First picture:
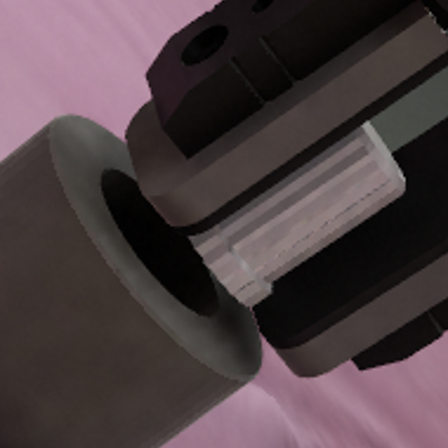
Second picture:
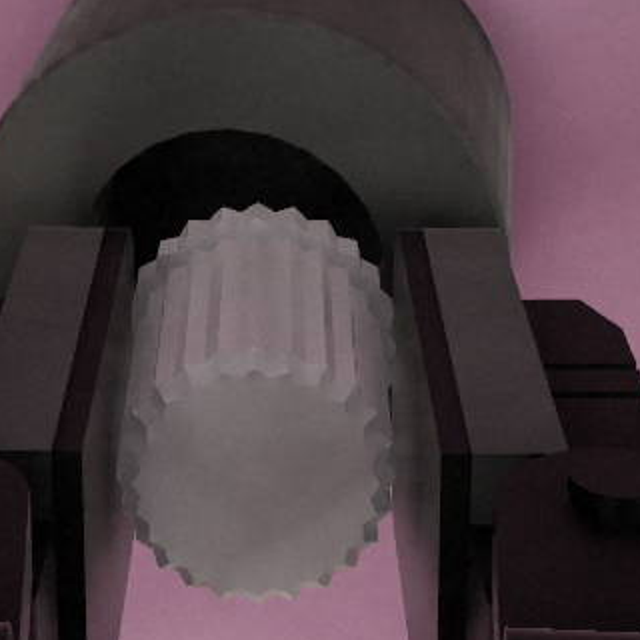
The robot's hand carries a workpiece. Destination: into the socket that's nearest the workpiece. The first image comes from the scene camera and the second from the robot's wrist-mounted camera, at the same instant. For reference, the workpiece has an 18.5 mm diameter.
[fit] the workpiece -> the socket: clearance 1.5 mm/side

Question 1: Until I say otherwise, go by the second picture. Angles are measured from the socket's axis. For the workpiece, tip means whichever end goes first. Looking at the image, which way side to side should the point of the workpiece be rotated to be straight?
Right

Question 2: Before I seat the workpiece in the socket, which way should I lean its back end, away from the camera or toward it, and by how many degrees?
Away from the camera, by 5 degrees.

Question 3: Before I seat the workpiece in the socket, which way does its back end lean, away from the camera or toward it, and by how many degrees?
Toward the camera, by 5 degrees.

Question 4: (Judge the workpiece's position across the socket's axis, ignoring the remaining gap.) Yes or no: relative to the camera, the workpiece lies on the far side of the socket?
Yes

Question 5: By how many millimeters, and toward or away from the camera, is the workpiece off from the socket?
1 mm away from the camera.

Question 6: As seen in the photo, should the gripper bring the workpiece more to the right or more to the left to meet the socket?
It should bring it more to the left.

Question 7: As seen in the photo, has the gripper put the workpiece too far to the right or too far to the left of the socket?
It has put it too far to the right.
